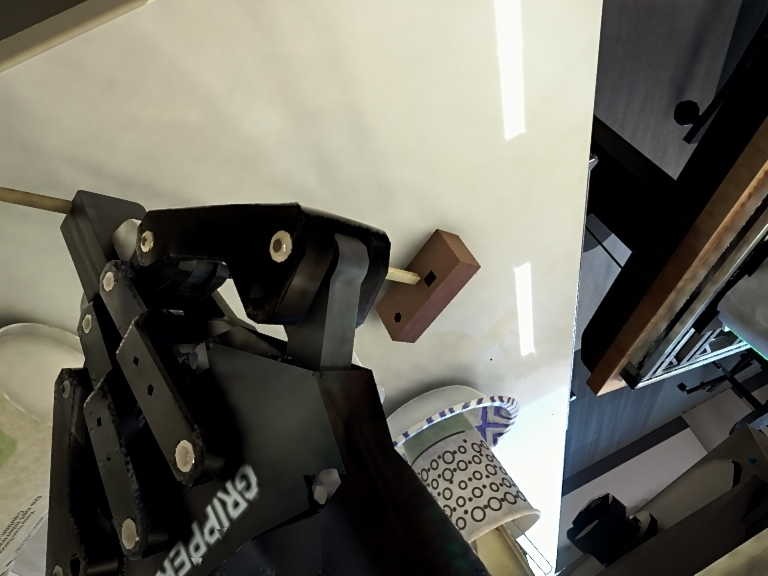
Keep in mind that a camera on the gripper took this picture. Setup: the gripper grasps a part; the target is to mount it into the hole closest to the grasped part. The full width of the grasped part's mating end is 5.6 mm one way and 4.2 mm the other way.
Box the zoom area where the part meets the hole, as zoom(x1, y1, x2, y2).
zoom(380, 230, 480, 330)
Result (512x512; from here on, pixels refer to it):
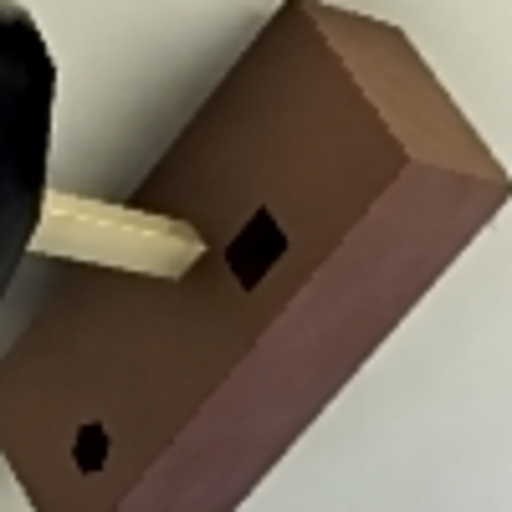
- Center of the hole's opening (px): (255, 249)
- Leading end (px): (181, 250)
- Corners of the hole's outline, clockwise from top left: (263, 202), (290, 244), (248, 295), (221, 253)
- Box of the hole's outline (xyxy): [221, 202, 290, 295]
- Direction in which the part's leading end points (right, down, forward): [0.60, 0.10, 0.80]
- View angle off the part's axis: 34°
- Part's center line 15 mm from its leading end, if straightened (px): (86, 229)
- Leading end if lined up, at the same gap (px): (245, 246)
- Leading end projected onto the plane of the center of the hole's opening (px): (192, 253)
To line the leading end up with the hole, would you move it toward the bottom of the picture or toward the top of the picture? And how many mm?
2.0 mm up
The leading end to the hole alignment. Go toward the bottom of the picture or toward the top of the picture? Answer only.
Up
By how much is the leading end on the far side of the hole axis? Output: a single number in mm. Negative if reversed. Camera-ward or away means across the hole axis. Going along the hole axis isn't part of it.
+9.7
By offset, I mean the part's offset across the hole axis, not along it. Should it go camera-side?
Yes.
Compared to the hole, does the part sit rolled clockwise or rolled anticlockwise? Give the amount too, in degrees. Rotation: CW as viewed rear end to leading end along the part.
Hard to tell from this view: probably between 2° clockwise and 31° anticlockwise. A closer look or another angle would help.
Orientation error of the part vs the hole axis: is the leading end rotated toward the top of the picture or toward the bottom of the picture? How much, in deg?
0°
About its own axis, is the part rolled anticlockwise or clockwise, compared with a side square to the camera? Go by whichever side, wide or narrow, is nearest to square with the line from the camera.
Clockwise
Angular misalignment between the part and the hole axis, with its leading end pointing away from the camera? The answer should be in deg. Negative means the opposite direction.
+12
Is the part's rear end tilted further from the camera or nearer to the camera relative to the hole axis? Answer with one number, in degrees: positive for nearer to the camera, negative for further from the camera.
+12
